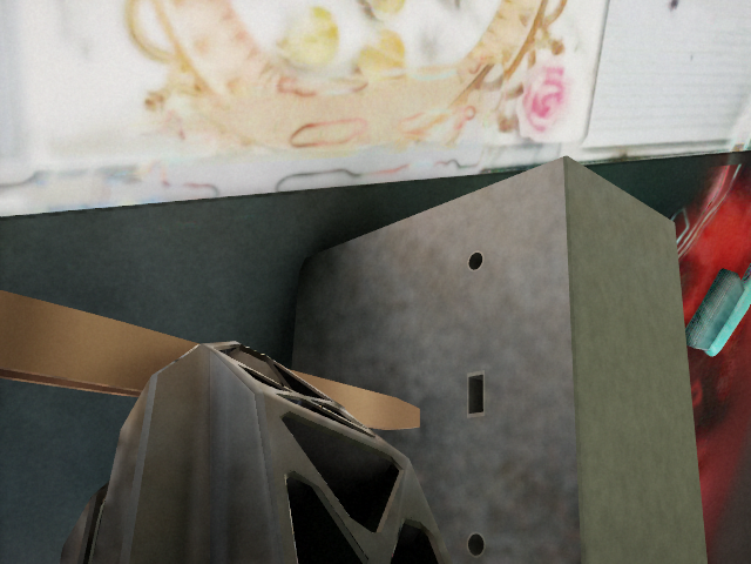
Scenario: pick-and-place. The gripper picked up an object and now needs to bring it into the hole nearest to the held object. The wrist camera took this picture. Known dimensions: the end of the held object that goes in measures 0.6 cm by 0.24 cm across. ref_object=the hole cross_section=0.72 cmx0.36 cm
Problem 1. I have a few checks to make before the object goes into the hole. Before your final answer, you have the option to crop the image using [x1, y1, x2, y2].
[330, 320, 530, 520]
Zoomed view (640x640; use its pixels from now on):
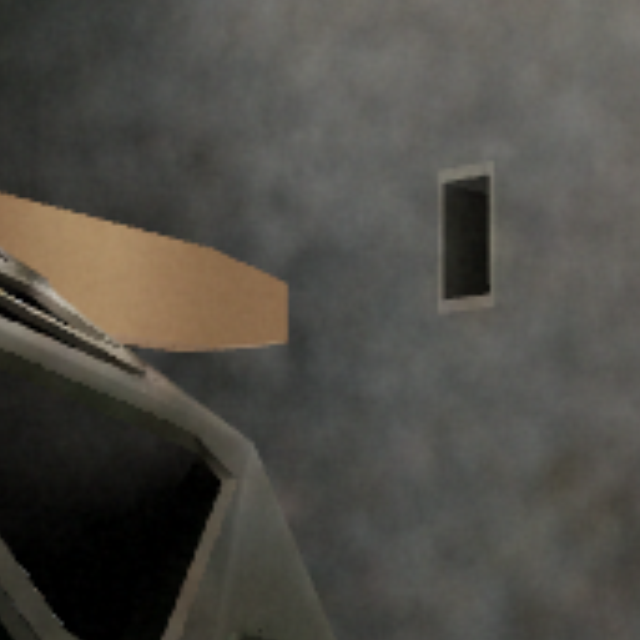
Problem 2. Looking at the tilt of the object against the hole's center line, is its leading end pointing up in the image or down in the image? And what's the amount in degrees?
0 degrees
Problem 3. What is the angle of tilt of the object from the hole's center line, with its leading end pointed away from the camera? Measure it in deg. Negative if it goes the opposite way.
-1
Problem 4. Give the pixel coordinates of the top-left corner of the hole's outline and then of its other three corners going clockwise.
(443, 182), (489, 174), (489, 294), (443, 300)
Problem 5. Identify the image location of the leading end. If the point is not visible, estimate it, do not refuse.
(271, 315)
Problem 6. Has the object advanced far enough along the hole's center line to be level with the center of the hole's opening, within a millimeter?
No
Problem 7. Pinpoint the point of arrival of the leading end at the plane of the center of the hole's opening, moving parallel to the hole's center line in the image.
(457, 353)
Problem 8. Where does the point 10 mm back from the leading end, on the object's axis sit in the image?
(134, 288)
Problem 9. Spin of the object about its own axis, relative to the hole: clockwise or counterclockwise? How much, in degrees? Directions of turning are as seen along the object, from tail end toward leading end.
Counterclockwise, 2 degrees
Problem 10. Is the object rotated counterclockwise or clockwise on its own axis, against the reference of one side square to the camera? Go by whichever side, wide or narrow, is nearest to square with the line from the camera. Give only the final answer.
Counterclockwise
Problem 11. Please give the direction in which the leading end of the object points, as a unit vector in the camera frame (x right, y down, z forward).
[0.75, 0.25, 0.62]
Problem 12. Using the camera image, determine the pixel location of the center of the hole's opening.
(465, 237)
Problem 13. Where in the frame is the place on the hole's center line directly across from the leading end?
(282, 191)
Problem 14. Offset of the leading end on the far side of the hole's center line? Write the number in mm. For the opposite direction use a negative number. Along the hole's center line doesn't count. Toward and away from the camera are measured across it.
-1
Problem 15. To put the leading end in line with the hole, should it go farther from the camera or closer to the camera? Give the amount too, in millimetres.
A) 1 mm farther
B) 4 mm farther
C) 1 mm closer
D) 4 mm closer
A
